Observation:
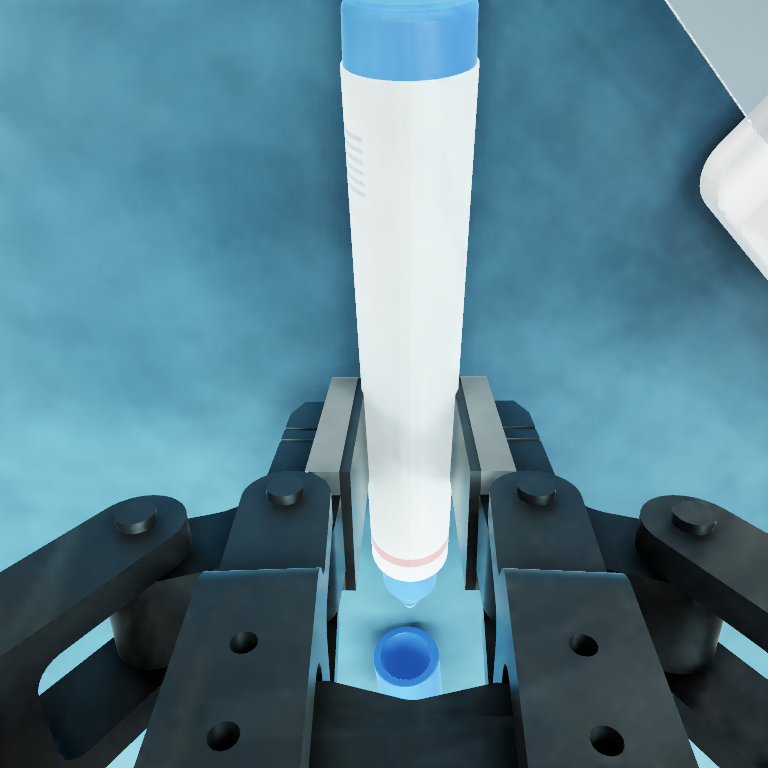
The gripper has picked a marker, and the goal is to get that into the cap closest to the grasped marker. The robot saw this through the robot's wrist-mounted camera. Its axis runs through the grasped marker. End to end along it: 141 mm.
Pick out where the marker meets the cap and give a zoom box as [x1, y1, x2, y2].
[280, 510, 520, 750]
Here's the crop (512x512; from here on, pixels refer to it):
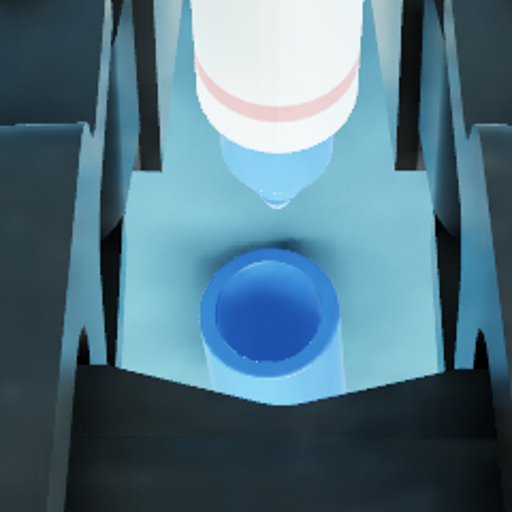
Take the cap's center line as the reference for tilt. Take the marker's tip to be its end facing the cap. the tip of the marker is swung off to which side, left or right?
left
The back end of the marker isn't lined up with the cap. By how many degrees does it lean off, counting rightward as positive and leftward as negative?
+3.7°
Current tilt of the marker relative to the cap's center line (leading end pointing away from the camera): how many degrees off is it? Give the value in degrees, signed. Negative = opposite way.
4.7
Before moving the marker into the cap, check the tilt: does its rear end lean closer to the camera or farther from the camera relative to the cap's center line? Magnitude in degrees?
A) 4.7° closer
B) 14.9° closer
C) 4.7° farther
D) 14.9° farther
A
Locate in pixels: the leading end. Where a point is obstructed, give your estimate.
(277, 203)
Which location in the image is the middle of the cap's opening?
(268, 310)
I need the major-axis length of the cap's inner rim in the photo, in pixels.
104 px
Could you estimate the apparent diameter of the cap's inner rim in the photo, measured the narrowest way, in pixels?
96 px
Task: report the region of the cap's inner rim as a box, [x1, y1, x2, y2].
[217, 263, 320, 360]
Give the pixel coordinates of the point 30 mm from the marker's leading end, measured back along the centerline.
(276, 59)
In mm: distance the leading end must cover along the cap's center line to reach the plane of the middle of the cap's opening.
23.9 mm
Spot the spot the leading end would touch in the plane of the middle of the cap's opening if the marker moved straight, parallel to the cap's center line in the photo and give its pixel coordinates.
(290, 308)
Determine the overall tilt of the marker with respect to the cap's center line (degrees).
6.0°
